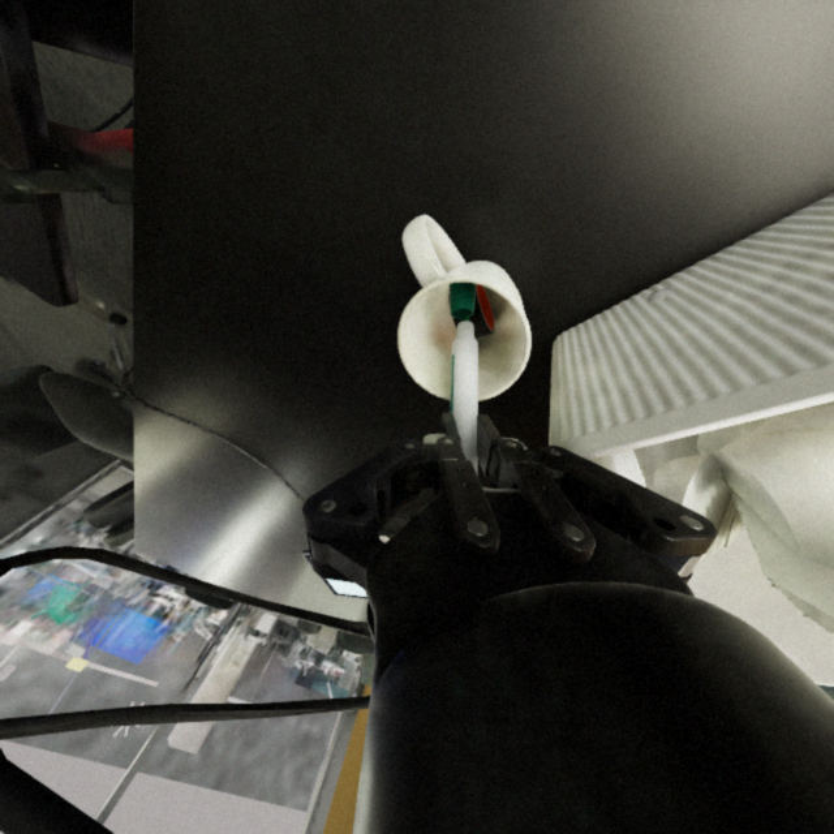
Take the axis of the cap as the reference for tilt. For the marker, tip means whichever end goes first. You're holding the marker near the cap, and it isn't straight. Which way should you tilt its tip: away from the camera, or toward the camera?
toward
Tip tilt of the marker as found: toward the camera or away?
As found, the tip is tilted 6° away from the camera.
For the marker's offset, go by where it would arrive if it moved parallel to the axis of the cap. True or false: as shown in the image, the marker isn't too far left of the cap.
True
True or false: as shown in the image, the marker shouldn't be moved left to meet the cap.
False
